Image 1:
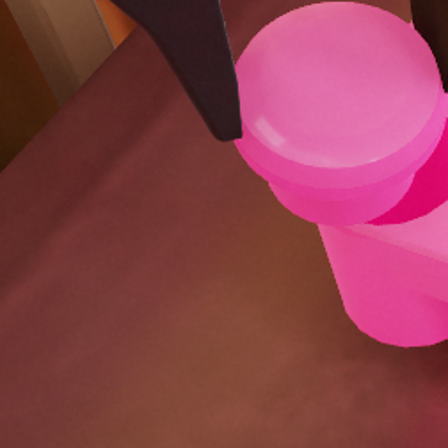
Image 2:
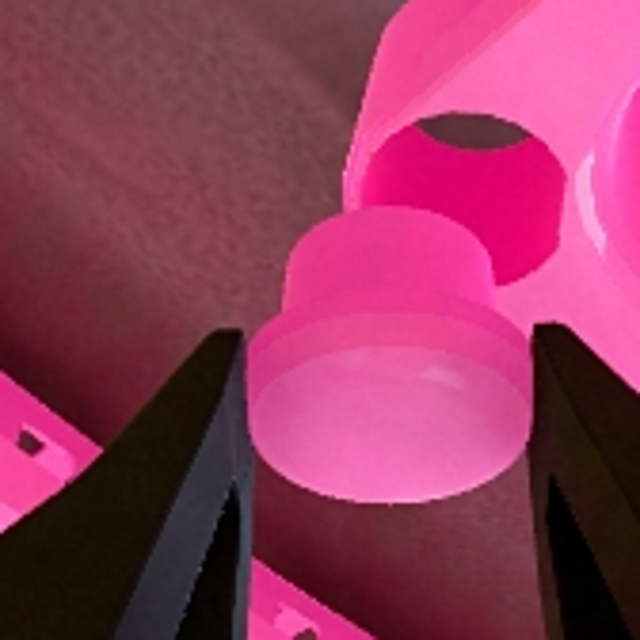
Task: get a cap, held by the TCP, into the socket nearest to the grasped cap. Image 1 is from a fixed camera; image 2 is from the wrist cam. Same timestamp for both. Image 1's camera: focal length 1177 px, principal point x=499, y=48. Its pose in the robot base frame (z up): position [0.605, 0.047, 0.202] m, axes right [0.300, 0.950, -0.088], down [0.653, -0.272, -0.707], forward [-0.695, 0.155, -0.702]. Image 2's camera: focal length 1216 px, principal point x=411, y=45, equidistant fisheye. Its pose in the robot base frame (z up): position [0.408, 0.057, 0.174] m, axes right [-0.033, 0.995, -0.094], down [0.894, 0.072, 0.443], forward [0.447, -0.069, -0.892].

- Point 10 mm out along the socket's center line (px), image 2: x=460, y=258
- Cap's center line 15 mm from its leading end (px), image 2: x=390, y=390
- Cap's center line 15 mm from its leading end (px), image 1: x=338, y=101
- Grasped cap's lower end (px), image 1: x=341, y=159
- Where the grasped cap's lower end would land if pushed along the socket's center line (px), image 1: x=352, y=197
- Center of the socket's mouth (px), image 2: x=466, y=205
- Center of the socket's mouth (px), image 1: x=393, y=163

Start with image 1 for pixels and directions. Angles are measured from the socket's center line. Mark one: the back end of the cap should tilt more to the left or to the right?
left

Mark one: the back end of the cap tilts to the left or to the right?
right
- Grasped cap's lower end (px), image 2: x=389, y=278

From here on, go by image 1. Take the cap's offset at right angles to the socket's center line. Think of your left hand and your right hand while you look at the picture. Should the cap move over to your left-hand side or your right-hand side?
It should move over to the right-hand side.
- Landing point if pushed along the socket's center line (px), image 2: x=397, y=230
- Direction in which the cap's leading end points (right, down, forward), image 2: [-0.02, -0.61, 0.79]
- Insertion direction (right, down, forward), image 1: [0.09, 0.71, 0.70]

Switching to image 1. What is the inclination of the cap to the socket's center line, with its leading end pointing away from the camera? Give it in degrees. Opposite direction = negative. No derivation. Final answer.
11
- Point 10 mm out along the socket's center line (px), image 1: x=383, y=120

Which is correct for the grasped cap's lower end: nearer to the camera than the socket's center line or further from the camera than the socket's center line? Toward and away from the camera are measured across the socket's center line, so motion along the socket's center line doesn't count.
Nearer

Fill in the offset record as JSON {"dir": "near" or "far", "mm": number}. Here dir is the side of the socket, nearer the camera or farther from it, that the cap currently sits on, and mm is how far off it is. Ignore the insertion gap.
{"dir": "near", "mm": 4.4}
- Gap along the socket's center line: 0.0090 m

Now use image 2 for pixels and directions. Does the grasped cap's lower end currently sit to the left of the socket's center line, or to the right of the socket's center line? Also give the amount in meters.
Left, 0.0072 m

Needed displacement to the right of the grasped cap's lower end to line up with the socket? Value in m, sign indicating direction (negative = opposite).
0.0072

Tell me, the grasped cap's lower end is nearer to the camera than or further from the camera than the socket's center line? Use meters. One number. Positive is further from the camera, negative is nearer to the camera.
0.0047

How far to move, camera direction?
4.7 mm toward the camera.
